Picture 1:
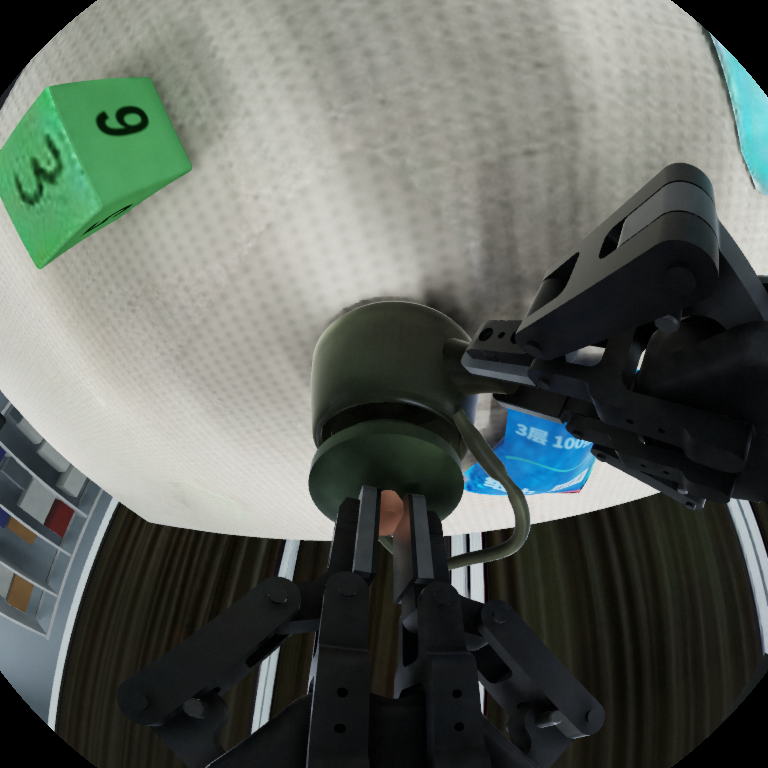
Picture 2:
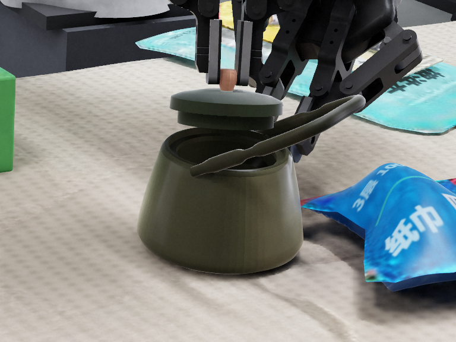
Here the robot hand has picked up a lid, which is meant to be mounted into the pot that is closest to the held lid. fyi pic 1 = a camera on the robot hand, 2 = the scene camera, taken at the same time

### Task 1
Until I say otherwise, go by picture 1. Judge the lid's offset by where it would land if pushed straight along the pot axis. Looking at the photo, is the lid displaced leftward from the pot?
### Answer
Yes
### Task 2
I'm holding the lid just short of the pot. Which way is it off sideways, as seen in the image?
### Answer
Left.
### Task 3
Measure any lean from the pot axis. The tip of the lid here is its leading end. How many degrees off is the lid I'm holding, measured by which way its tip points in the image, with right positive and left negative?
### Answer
-2.5°
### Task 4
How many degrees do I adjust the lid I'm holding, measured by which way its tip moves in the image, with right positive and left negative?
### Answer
2.5°
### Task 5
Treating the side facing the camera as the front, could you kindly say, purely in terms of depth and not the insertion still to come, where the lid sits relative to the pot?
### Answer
In front of it
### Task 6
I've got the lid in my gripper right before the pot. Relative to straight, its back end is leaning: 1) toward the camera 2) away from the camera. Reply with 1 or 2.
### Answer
1
